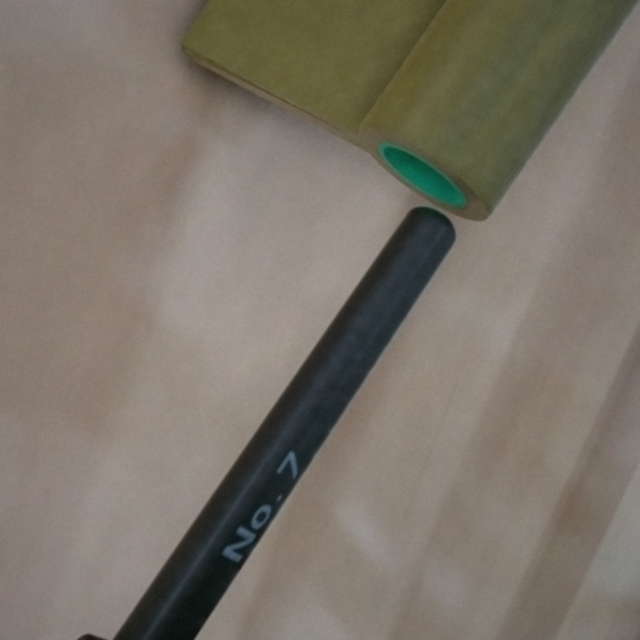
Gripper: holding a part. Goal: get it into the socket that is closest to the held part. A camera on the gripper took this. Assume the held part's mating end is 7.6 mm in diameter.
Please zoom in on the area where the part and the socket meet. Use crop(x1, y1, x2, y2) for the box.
crop(230, 40, 600, 410)
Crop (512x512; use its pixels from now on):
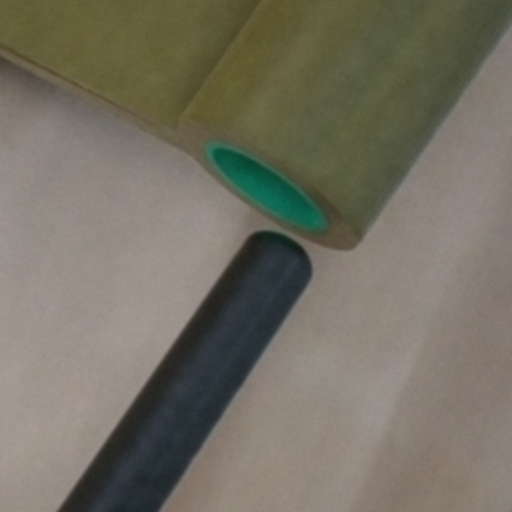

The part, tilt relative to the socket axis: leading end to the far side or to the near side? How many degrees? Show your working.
If it were straight, the part would be seen about 77° from end-on
It's seen about 69° from end-on
Its back end leans 77 - 69 = 8° to the near side, so its leading end points to the far side
Answer: Far side, 8°

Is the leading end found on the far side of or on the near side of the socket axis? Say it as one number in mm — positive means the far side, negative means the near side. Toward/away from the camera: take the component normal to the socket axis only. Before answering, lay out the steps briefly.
Leading end at (290, 241), socket at (265, 188)
Gap along the axis ≈ 3.2 mm
Pushed straight in, it lands at (310, 213)
Its miss has a component of 4.6 px to the near side
Scale that way ≈ 2.77 px/mm
Offset = 4.6 / 2.77 = 1.7 mm
Answer: -1.7

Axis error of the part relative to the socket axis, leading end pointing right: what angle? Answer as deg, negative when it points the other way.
-1

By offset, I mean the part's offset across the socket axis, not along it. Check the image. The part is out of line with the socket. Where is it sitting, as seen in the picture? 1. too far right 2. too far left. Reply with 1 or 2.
1

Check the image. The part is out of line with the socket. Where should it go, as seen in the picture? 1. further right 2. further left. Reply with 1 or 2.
2
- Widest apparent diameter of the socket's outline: 129 px
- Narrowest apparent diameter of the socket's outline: 33 px
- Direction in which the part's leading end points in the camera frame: [0.56, -0.82, 0.14]
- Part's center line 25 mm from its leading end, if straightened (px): (134, 466)
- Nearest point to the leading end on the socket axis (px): (246, 216)
